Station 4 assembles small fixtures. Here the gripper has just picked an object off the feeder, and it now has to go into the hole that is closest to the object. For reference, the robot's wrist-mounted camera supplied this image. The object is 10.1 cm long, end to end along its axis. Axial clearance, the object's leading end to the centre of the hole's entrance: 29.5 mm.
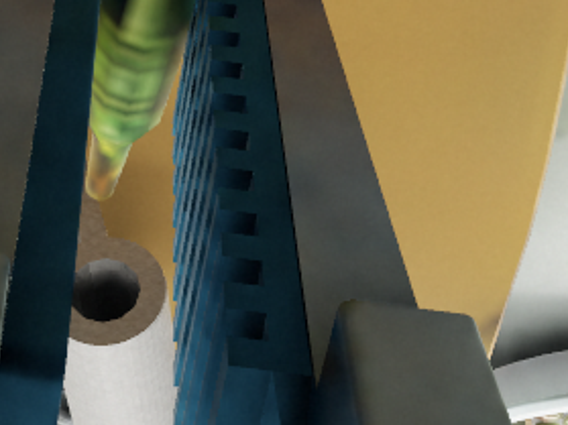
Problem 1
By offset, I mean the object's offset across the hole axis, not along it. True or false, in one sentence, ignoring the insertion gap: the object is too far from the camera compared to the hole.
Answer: False, it is not too far from the camera.

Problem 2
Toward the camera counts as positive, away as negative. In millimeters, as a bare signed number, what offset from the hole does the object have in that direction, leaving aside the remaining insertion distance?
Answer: 5.1

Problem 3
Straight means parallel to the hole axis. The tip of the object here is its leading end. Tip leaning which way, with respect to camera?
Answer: Away from the camera.

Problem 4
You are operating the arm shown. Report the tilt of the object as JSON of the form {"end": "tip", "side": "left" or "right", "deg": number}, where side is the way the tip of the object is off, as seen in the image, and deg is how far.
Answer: {"end": "tip", "side": "left", "deg": 8}

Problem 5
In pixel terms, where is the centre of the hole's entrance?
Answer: (104, 289)

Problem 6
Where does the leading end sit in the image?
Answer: (100, 186)

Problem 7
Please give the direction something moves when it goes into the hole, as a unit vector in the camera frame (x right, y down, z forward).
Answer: [0.10, 0.67, 0.73]

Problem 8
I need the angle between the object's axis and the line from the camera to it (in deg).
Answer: 19°

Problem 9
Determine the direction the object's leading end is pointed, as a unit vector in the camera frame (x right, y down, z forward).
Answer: [-0.08, 0.45, 0.89]

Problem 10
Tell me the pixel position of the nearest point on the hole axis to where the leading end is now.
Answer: (77, 150)

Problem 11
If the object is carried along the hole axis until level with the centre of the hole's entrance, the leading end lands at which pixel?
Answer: (124, 323)
